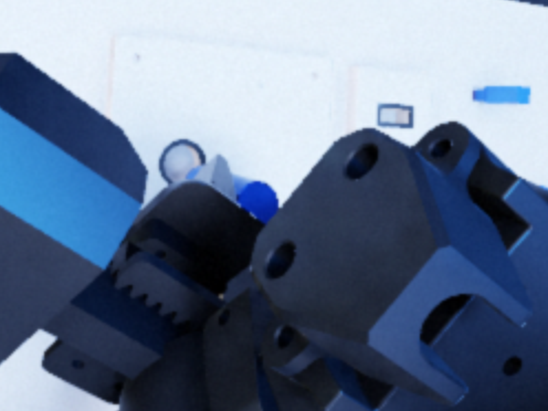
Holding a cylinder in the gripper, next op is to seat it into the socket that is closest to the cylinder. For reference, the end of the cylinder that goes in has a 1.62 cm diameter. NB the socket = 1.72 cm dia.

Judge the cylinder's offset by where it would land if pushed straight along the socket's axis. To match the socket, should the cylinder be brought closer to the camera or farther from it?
Closer

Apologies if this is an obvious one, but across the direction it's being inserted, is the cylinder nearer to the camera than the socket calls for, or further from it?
further

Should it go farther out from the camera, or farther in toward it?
Farther in toward the camera, 3.0 mm.

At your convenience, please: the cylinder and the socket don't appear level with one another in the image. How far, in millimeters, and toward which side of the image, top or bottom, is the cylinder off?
Toward the bottom, 6.4 mm

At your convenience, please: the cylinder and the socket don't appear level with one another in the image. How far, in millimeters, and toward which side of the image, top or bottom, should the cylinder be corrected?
Toward the top, 6.4 mm

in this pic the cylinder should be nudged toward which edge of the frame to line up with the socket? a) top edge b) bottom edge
a
